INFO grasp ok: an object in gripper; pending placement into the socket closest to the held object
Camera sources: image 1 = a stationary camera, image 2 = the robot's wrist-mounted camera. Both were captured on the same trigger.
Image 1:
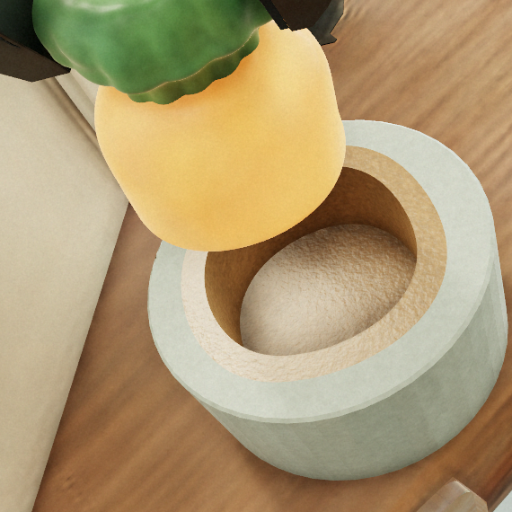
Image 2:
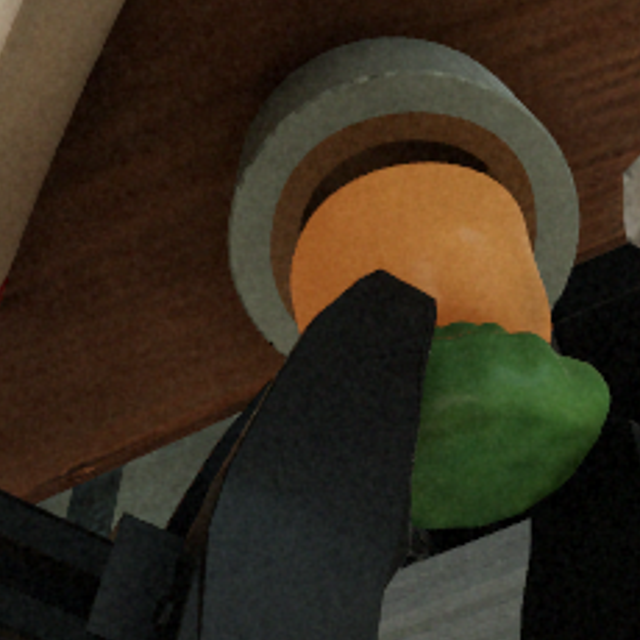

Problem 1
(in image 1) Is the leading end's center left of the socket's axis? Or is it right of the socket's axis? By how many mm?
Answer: 2.5 mm left
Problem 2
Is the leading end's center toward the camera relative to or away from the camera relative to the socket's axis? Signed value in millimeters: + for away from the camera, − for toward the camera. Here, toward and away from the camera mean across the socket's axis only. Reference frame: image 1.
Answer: +7.5
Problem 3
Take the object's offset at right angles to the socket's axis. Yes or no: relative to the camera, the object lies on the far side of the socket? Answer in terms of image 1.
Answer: Yes
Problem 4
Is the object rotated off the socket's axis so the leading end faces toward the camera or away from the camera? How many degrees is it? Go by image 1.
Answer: 8 deg away
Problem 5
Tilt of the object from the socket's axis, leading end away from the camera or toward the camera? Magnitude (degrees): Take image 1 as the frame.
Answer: 8 deg away
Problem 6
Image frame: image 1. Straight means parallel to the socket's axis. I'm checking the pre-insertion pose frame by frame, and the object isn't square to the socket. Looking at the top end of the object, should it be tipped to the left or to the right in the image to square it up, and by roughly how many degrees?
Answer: To the left, about 3°
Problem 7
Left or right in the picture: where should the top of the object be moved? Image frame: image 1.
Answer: Left
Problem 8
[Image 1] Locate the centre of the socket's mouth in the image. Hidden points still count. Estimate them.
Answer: (305, 255)
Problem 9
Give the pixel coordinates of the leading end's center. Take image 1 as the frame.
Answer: (234, 153)
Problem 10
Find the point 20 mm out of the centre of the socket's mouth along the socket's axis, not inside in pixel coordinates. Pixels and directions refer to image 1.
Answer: (270, 189)
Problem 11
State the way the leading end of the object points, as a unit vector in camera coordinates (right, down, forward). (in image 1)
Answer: [0.29, 0.38, 0.88]
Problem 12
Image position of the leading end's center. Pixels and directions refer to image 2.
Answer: (412, 270)
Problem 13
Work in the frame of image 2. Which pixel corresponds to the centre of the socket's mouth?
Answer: (408, 247)
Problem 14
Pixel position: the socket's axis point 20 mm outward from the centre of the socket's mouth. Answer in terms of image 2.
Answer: (424, 298)
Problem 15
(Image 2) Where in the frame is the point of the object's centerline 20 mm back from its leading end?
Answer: (440, 353)
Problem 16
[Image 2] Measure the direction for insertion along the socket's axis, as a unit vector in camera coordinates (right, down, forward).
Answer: [-0.18, -0.51, 0.84]
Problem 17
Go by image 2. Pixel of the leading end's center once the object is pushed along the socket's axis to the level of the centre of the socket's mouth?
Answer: (394, 210)
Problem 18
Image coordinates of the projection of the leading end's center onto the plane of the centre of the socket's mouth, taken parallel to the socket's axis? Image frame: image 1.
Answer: (279, 235)
